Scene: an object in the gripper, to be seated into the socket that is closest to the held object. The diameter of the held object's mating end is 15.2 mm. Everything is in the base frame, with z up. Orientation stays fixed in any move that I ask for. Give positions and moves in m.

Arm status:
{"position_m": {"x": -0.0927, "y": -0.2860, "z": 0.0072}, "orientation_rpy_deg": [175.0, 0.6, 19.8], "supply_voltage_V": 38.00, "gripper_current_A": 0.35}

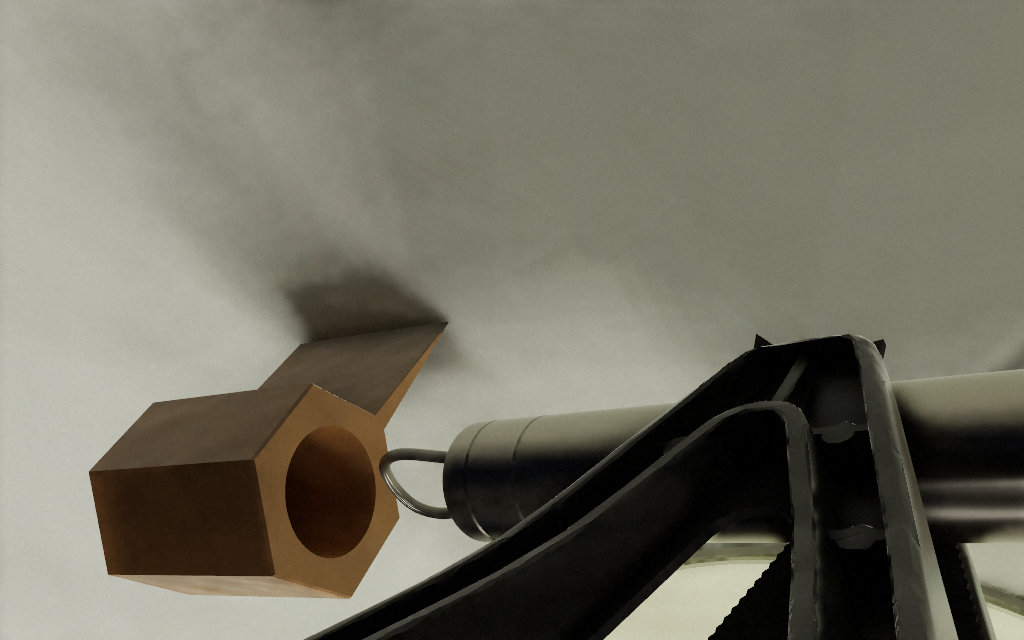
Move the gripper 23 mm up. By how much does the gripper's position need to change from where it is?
{"x": 0.0000, "y": 0.0000, "z": 0.0230}
